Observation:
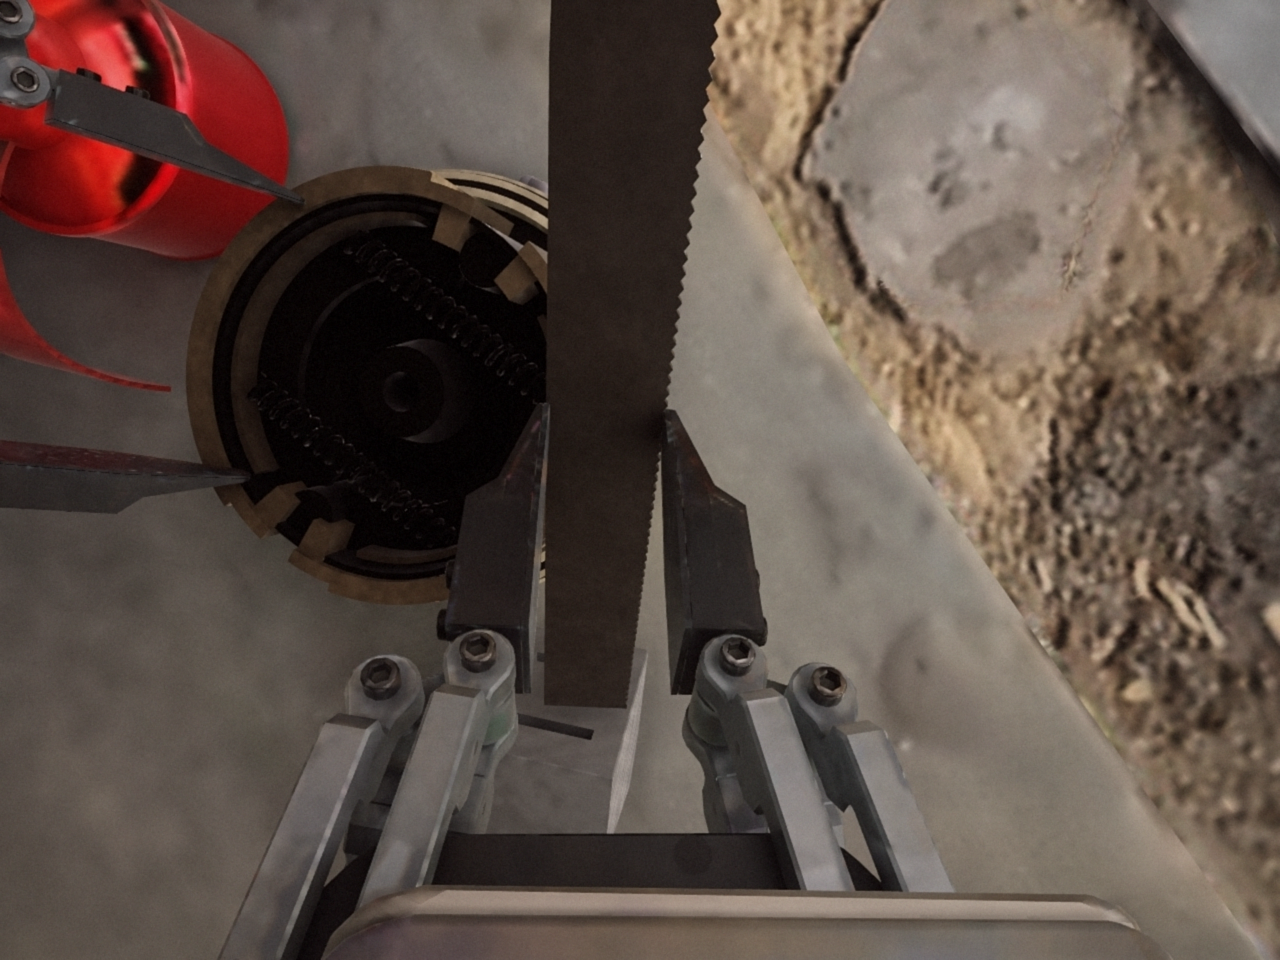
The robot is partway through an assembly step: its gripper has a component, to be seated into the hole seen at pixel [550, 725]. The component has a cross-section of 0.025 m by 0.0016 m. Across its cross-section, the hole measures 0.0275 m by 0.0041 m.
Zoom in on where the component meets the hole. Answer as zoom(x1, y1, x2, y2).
zoom(400, 410, 880, 890)
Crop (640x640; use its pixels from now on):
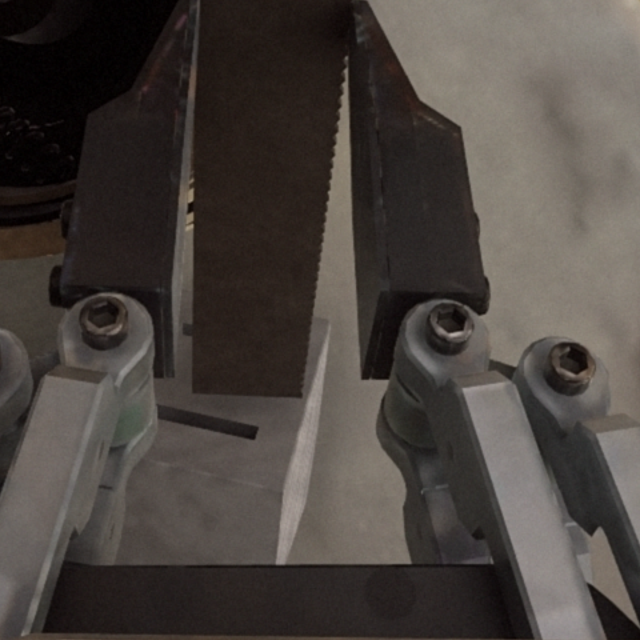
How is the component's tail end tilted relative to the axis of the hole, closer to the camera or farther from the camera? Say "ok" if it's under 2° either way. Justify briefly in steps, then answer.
Leading end at x=247, y=392
50 mm back along its center line: x=257, y=254
If it were straight, that would be at x=259, y=222
The difference has a component of 29.7 px closer to the camera
At about 3.27 px/mm, that's 29.7 / 3.27 = 9.1 mm
Its tail end leans asin(9.1 / 50) = 10° that way, so its leading end points farther from the camera
Answer: Closer
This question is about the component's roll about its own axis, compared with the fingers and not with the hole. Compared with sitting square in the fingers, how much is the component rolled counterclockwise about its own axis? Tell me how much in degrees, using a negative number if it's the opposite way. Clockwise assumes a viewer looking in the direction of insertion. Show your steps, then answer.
Across its leading end, its midline runs from x=192, y=390 to x=302, y=395
Square in the fingers, that would run from x=192, y=391 to x=302, y=393
So it's rolled about 1° clockwise
Answer: -1
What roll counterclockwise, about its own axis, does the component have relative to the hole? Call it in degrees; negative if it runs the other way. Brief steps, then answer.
Across its leading end, its midline runs from x=192, y=390 to x=302, y=395
Matched to the hole, that would run from x=194, y=380 to x=300, y=405
So it's rolled about 13° counterclockwise
Answer: 13
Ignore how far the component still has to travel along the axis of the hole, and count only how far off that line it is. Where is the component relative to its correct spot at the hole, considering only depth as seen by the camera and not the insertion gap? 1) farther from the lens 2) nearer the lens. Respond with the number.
2
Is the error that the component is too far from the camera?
No
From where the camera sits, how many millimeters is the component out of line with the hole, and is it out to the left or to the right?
10.5 mm, to the right
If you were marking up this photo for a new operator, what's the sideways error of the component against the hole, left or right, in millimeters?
Right, 10.5 mm
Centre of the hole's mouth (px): x=200, y=421
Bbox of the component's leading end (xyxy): [191, 387, 302, 398]
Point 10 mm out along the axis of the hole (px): x=201, y=391
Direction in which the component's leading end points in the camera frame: [-0.09, 0.73, 0.68]
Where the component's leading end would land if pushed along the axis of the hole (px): x=244, y=432
